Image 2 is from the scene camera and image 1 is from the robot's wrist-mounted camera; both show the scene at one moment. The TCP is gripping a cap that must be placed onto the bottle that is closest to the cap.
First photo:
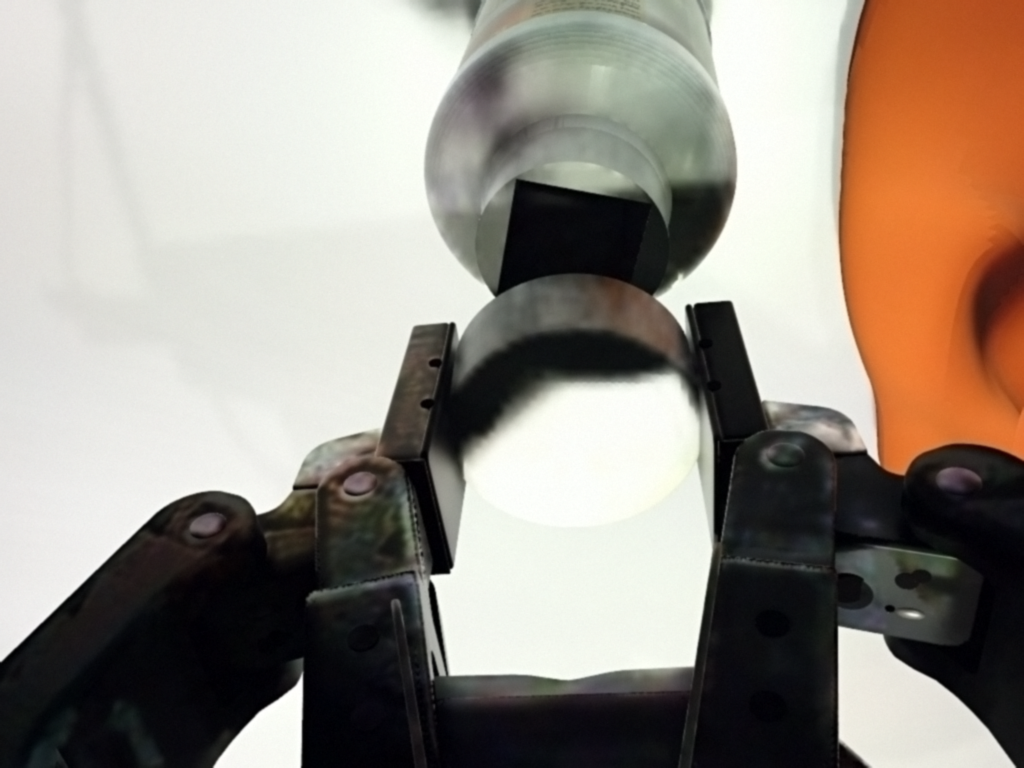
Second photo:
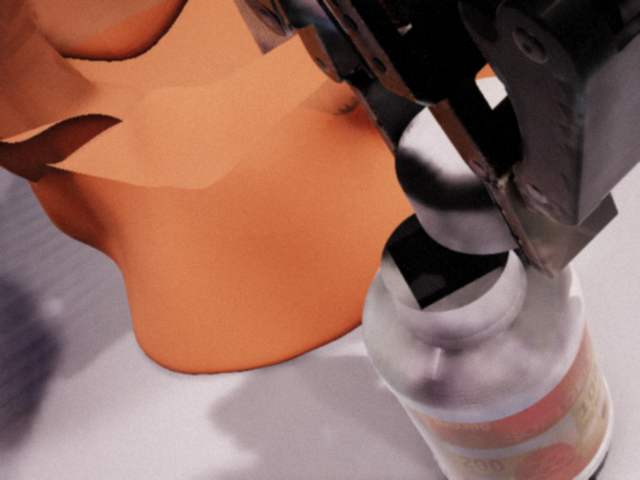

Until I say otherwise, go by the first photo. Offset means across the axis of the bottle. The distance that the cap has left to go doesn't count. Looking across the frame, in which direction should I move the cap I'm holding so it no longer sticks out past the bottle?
To the left.
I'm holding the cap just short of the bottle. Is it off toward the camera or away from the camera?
It's off away from the camera.
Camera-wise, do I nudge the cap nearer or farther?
nearer
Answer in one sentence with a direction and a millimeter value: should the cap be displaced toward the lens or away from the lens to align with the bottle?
It should be displaced 18.6 mm toward the lens.
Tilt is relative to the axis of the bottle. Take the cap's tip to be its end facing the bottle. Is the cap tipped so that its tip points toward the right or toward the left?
Its tip points toward the left.
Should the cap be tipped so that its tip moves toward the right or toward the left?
Its tip should move toward the right.
